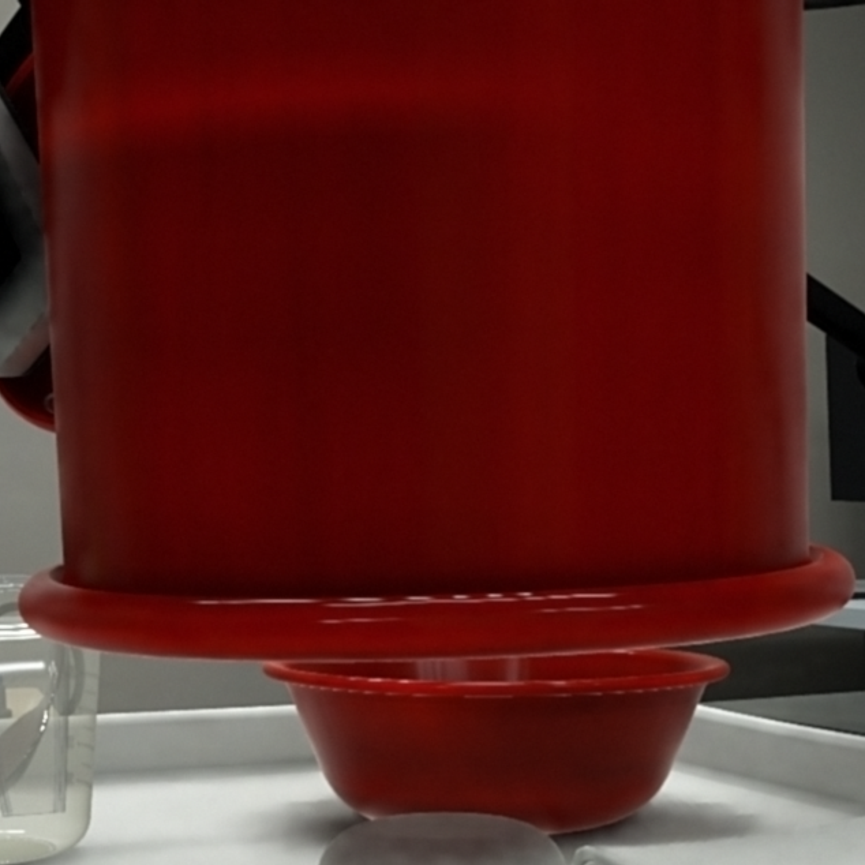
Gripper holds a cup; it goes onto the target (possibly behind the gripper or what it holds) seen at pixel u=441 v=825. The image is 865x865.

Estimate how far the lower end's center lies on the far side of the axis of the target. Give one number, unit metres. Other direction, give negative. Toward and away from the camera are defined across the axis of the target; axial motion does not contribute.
0.0001
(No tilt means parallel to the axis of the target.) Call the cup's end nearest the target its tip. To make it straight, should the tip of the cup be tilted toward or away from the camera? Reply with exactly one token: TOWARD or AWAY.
TOWARD
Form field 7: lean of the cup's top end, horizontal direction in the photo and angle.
Left, 2°
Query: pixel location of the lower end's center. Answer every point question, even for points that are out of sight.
[441, 610]
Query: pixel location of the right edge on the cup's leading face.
[840, 599]
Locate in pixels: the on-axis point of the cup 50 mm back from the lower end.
[427, 151]
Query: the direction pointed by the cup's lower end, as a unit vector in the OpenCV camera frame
[0.02, 0.99, 0.16]
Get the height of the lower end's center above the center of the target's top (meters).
0.0246 m
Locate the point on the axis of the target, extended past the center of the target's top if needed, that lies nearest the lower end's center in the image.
[440, 610]
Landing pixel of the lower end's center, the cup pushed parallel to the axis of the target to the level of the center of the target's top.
[441, 825]
